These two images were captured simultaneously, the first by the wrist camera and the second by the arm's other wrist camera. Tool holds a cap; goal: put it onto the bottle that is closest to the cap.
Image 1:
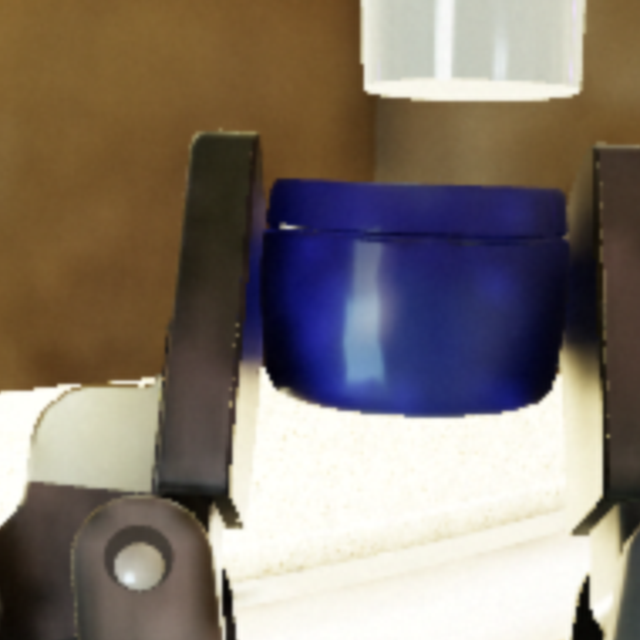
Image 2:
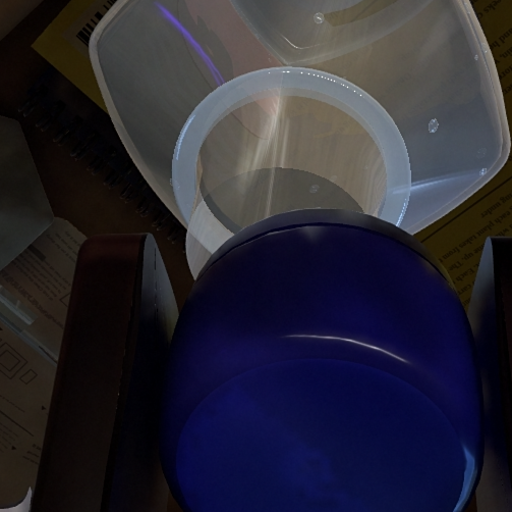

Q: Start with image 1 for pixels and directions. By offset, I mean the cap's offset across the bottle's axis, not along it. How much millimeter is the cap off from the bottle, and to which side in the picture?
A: 5 mm to the left

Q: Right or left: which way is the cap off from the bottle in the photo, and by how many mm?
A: Left, 5 mm

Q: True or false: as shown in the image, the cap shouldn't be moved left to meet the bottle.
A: True

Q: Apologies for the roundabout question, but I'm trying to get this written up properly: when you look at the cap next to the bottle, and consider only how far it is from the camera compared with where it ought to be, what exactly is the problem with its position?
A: It's too close to the camera
